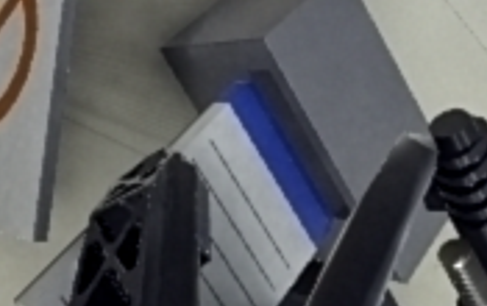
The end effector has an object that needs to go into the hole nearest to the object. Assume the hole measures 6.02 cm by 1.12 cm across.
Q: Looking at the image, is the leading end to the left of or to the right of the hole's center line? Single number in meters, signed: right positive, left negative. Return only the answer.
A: -0.0030

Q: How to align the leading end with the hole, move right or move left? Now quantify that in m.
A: 0.0030 m right

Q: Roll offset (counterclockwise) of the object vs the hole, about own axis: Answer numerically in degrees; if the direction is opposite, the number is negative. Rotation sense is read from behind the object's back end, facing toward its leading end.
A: -1
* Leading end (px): [288, 149]
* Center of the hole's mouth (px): [302, 147]
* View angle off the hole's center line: 61°
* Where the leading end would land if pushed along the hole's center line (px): [293, 143]
